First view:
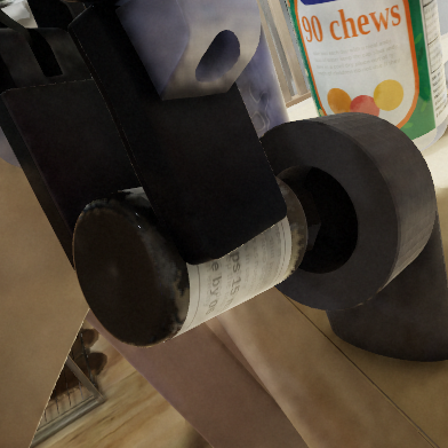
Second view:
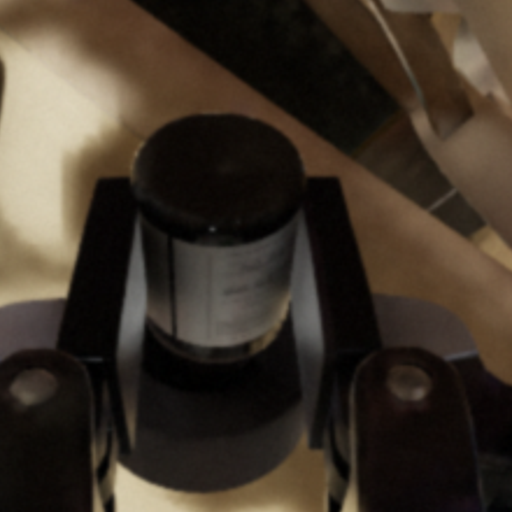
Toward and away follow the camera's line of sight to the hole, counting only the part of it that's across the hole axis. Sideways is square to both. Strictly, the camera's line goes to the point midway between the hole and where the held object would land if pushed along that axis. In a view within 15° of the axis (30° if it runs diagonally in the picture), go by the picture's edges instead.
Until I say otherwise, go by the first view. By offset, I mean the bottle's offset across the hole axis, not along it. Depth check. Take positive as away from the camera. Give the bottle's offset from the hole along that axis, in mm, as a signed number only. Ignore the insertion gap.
+2.2

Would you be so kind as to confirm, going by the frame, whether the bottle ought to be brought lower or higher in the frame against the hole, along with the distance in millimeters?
Lower, 2.7 mm

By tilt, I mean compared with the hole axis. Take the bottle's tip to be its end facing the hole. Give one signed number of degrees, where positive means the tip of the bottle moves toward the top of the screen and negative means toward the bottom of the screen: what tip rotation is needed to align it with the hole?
4
